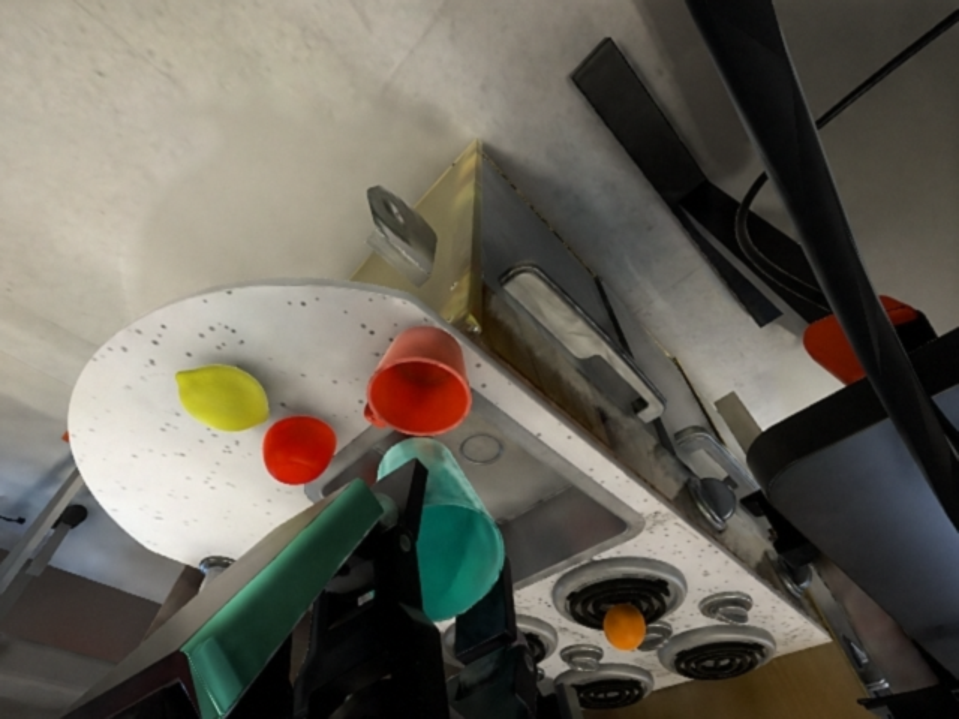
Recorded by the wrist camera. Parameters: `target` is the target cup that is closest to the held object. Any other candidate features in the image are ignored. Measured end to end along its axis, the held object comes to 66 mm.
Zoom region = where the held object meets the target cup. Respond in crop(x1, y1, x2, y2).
crop(200, 249, 670, 719)
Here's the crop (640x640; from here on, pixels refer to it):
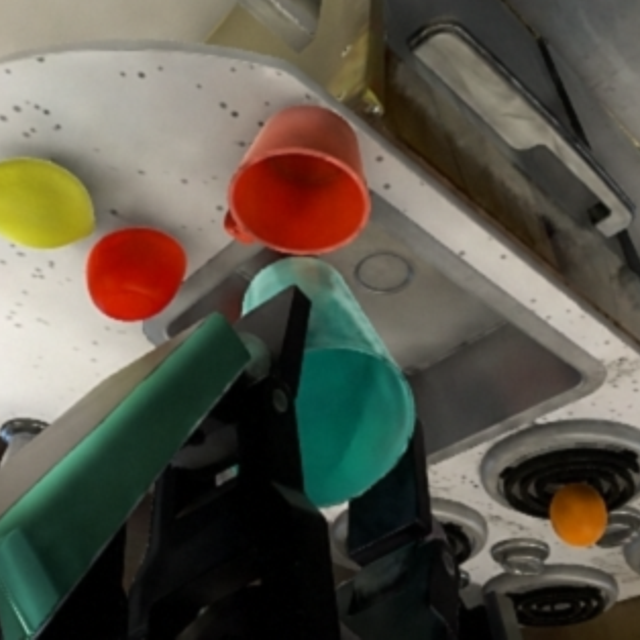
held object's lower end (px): (296, 303)
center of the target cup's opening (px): (299, 206)
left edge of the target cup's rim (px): (232, 196)
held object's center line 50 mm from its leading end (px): (315, 391)
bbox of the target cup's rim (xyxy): [233, 153, 364, 251]
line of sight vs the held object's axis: 29°
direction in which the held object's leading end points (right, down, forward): [-0.24, -0.25, 0.94]
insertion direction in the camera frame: [0.01, -0.61, 0.80]
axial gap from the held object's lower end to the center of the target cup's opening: 46.4 mm
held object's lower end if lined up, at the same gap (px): (283, 296)
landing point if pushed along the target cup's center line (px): (309, 213)
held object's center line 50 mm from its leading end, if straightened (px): (275, 442)
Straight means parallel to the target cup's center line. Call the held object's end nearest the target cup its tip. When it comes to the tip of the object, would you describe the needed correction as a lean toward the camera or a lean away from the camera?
Toward
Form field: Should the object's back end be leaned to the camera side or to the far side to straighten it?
The back end should be leaned 24° to the far side.
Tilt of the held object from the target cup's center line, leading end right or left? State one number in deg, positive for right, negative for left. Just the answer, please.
-10
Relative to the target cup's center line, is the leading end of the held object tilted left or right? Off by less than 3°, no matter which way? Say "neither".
left
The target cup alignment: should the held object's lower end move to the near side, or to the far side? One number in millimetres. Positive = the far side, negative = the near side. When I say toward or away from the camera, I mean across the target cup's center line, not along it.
-3.2
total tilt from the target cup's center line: 26°
